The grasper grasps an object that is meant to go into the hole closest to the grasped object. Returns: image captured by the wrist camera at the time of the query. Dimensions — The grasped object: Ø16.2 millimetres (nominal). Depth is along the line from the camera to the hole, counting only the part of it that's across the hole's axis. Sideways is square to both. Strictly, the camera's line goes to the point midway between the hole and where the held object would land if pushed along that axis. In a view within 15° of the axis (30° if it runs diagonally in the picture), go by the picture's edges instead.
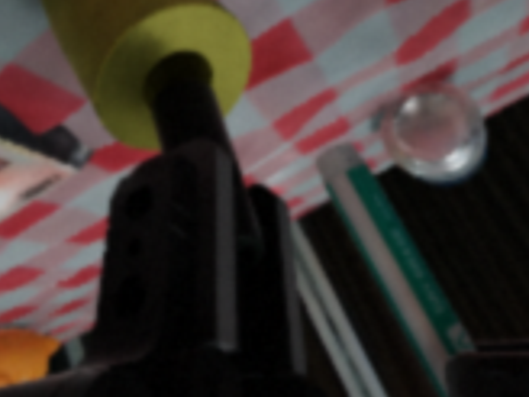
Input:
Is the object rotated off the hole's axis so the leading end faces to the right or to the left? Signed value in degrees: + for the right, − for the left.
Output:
+13
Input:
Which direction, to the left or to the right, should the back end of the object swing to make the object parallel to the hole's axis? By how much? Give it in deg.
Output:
right, 13 degrees
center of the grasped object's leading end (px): [183, 105]
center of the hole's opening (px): [178, 84]
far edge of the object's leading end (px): [198, 125]
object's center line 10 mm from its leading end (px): [192, 134]
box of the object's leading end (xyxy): [150, 77, 216, 130]
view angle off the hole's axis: 42 degrees
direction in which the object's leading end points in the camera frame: [-0.21, -0.72, 0.66]
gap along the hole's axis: 7.1 mm
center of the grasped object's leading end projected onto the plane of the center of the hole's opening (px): [171, 89]
